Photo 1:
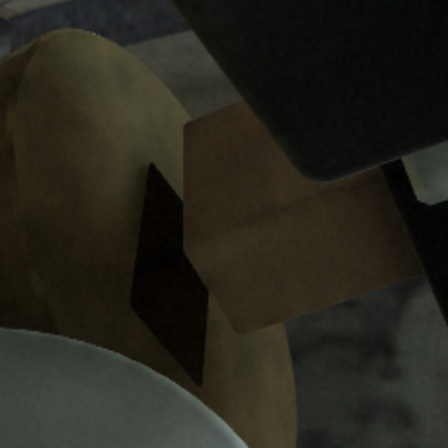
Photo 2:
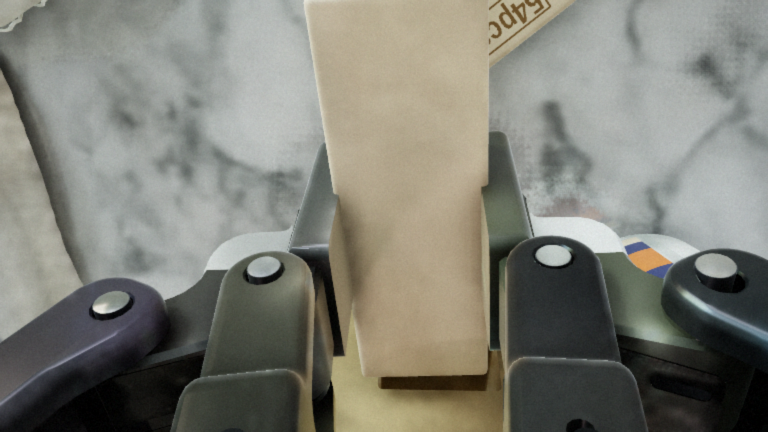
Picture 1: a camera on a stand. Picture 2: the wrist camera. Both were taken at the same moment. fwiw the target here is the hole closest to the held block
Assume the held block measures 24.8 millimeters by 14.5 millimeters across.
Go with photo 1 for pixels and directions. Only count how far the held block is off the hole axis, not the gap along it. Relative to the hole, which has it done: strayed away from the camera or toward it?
away
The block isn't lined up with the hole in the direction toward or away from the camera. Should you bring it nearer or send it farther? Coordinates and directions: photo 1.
Nearer
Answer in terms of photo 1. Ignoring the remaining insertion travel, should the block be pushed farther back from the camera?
No.
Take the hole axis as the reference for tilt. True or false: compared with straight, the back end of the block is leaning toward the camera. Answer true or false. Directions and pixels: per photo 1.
false
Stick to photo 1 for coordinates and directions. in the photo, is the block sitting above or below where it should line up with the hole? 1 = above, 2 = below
1
